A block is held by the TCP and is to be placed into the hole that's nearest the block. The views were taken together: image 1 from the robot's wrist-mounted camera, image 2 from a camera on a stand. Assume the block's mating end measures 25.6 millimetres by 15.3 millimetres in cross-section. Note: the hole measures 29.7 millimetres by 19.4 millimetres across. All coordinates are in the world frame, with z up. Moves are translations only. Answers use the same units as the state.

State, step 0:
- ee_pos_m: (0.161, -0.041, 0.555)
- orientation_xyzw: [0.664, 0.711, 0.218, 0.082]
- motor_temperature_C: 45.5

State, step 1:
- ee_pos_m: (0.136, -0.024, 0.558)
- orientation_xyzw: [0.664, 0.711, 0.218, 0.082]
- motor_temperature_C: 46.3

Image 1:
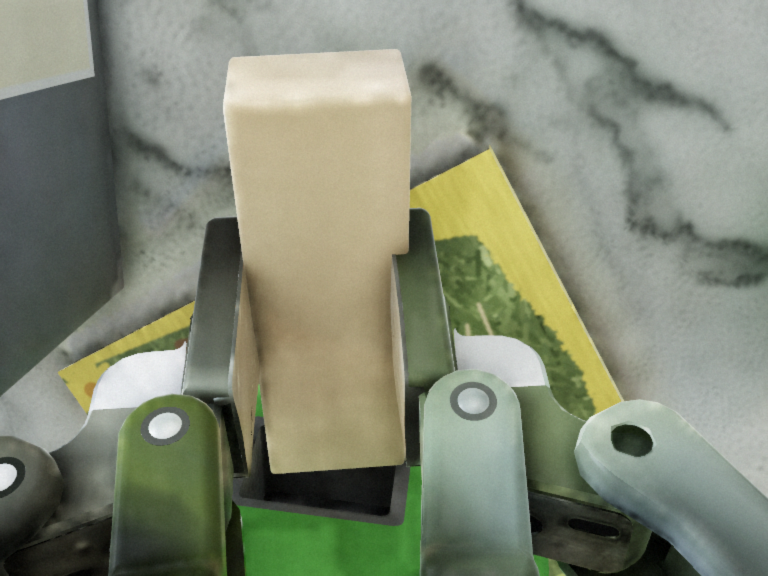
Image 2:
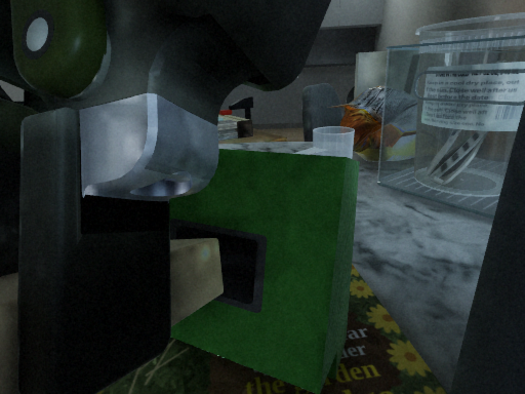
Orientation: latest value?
[0.664, 0.711, 0.218, 0.082]
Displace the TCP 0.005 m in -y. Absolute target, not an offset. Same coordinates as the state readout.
(0.136, -0.029, 0.558)
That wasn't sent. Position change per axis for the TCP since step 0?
(-0.025, 0.017, 0.003)
